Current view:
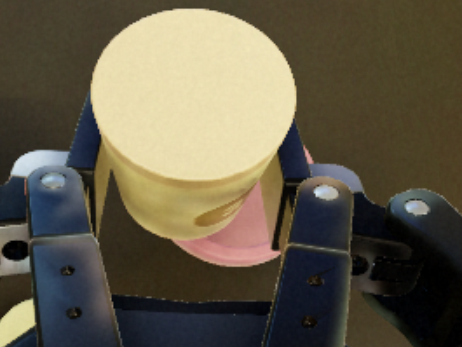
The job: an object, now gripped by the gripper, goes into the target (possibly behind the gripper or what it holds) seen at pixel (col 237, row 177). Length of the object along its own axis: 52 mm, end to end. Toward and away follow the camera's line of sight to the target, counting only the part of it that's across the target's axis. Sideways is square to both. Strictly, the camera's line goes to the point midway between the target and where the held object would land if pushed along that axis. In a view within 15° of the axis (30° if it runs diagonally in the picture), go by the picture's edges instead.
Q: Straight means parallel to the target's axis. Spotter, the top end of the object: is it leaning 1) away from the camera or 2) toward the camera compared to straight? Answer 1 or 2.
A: 2
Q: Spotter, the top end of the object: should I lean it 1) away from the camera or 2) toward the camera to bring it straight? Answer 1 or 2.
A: 1
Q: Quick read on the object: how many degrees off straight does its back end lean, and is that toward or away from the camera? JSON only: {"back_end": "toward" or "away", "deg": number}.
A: {"back_end": "toward", "deg": 4}
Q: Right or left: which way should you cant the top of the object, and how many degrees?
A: Right, 7 degrees
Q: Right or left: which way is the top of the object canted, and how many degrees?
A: Left, 7 degrees
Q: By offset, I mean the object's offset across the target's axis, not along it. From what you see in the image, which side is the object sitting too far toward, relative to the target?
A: The left
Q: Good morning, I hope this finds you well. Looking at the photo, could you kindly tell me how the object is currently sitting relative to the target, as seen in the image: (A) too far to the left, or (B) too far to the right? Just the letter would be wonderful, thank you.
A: A
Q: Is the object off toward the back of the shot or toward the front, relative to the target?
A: Toward the front
